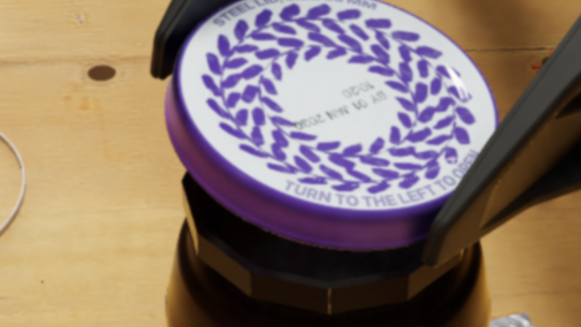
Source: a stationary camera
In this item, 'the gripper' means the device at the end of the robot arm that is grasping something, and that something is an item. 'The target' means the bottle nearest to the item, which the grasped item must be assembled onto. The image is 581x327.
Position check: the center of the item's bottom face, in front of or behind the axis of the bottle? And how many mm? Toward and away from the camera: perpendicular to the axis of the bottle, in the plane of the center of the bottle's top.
Behind, 0.1 mm
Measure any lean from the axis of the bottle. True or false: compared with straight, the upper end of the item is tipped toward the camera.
True
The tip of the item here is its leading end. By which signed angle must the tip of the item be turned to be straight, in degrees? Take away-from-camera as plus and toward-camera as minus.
-2.8°
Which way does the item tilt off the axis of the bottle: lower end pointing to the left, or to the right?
Left
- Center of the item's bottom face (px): (331, 127)
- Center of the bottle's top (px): (330, 183)
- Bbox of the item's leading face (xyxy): [164, 17, 494, 252]
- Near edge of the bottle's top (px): (327, 288)
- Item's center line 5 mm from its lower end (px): (336, 108)
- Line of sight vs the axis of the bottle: 48.0°
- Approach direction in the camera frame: [-0.02, 0.74, 0.68]
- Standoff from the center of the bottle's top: 14.9 mm
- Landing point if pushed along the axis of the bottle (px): (329, 182)
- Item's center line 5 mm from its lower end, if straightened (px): (331, 107)
